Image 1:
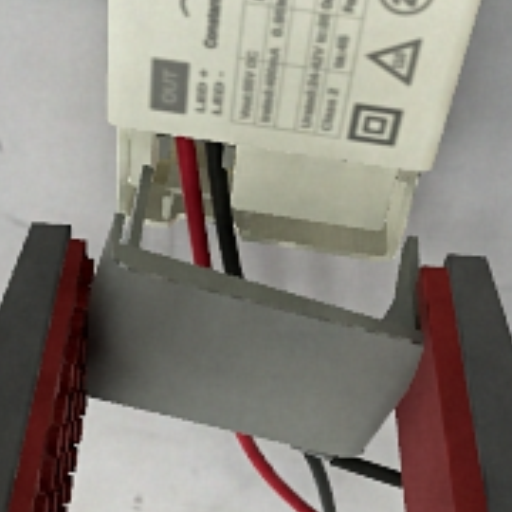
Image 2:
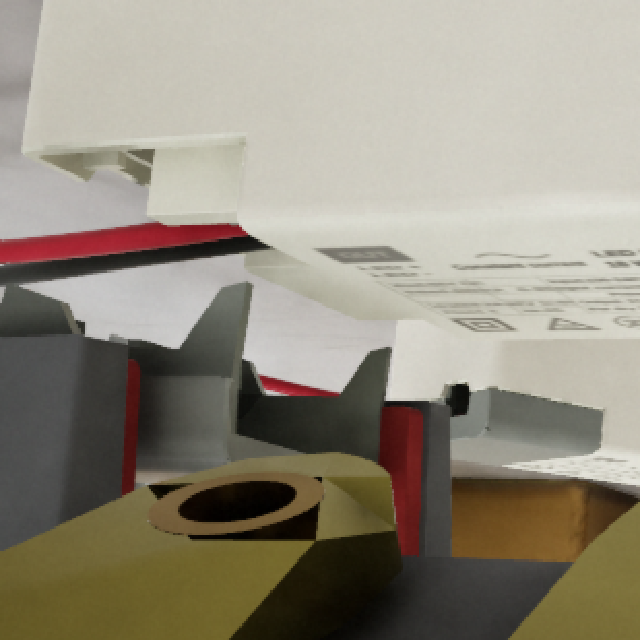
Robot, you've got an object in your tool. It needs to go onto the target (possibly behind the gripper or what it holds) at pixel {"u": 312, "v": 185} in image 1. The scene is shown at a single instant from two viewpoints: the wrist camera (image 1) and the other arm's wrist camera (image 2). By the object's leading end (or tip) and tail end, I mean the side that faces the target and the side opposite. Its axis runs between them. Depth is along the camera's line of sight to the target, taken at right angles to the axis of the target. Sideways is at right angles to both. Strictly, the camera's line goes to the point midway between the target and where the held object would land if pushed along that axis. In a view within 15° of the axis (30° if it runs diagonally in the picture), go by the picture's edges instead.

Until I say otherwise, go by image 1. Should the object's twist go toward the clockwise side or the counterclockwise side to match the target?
counterclockwise
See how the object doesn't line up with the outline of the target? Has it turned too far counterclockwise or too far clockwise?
clockwise
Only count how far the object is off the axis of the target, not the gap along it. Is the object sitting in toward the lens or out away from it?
out
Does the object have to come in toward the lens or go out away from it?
in
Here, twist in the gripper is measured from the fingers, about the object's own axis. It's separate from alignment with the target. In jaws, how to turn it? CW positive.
-13°
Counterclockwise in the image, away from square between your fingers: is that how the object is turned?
No
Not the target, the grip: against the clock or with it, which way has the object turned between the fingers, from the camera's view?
with
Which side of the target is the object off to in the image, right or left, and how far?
Left, 6.0 mm
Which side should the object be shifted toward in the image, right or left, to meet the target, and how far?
Right, 6.0 mm
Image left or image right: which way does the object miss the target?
Image left
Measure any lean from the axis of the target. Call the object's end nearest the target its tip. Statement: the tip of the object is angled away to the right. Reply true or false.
false
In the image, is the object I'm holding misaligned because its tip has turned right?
No
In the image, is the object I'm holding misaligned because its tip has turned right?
No
